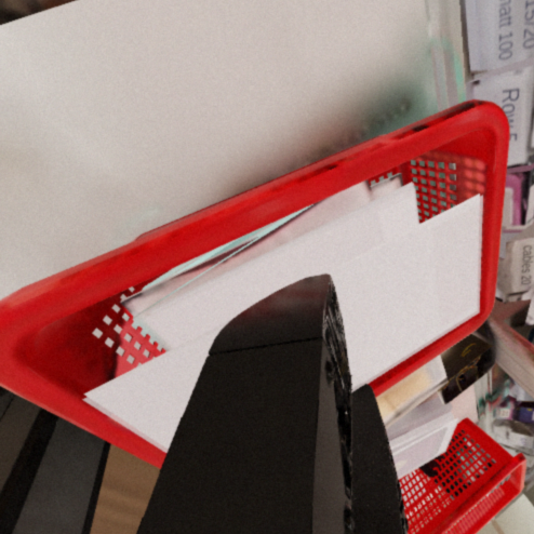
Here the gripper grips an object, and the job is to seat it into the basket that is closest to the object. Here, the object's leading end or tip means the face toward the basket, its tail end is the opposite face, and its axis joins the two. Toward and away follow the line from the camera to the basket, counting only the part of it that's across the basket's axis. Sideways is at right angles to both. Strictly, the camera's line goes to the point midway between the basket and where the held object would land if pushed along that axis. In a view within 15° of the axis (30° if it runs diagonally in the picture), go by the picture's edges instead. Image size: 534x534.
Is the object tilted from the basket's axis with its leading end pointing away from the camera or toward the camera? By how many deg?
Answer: 0°

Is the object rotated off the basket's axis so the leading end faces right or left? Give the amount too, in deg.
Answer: 0°

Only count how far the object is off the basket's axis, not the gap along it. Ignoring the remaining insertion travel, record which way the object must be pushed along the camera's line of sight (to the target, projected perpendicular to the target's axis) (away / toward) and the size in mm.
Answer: Away, 16.8 mm

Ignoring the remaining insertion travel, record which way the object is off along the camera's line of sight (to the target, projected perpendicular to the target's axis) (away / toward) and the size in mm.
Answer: Toward, 16.8 mm

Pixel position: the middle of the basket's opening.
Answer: (346, 326)

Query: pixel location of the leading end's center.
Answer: (343, 338)

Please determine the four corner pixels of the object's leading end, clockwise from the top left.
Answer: (84, 393), (479, 193), (476, 310), (212, 477)

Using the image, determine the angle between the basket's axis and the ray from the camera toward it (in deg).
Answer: 52°

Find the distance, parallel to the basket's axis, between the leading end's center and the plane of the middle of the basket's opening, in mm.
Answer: 18.6 mm

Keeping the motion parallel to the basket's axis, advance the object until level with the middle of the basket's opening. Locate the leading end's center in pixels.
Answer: (328, 313)

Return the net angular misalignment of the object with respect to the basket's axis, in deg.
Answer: 1°
